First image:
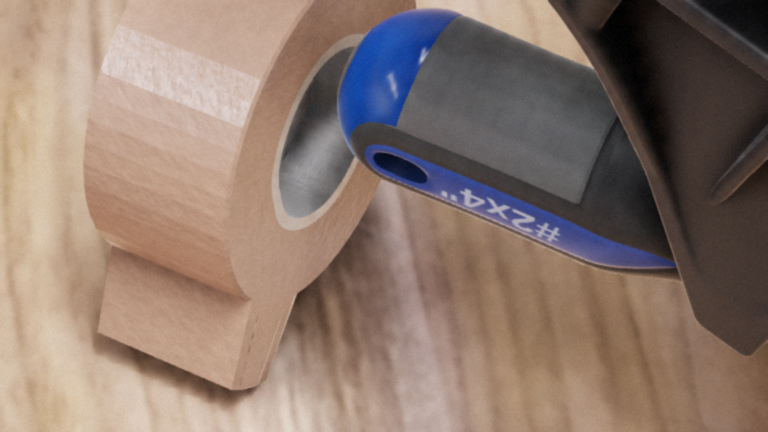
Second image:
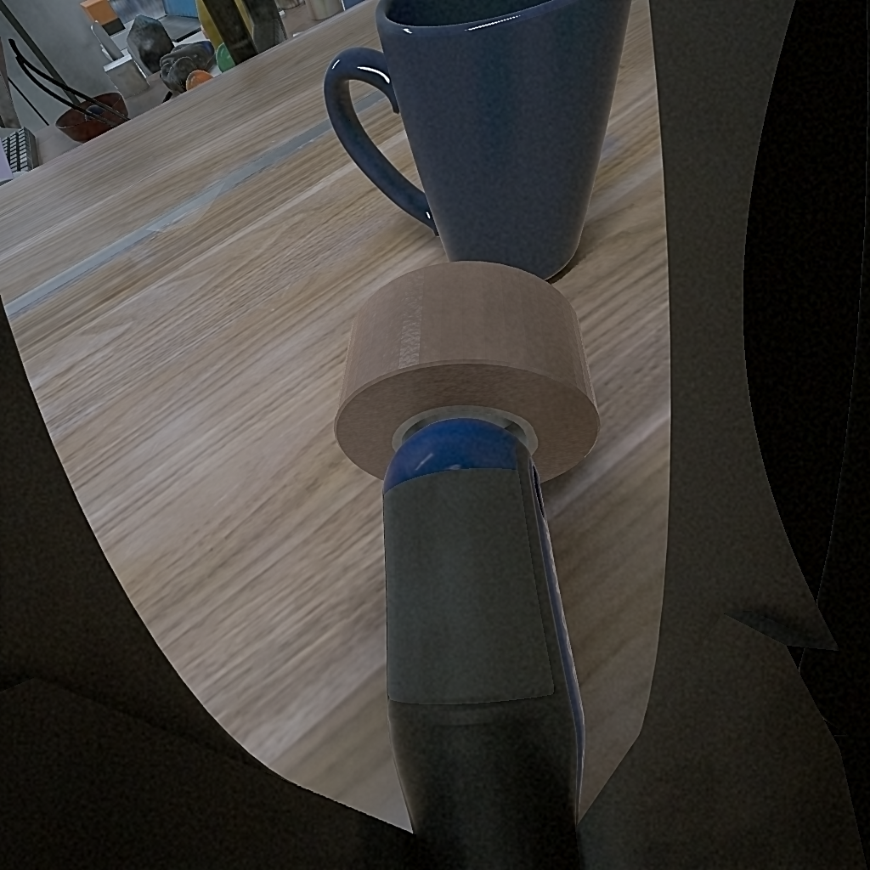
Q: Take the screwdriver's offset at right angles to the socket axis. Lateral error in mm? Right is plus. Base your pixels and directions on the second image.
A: -2 mm

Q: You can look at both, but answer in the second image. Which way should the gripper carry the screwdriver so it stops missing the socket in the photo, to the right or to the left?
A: It should carry it to the right.

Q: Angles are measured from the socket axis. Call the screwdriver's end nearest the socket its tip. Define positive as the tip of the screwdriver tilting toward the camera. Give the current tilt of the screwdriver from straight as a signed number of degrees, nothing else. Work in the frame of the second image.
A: 5.9

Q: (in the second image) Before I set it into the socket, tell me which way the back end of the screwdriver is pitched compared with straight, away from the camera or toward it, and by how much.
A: Away from the camera by 5.9°

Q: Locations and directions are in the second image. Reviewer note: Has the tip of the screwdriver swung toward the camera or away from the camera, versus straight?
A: The tip has swung 5.9° toward the camera.

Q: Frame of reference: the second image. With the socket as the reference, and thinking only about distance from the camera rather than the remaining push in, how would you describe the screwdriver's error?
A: Closer to the camera than the target

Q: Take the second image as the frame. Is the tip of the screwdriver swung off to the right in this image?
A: No.

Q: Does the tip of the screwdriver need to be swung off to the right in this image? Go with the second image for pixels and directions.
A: Yes.

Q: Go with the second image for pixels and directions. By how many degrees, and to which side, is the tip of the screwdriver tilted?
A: 5.5° to the left
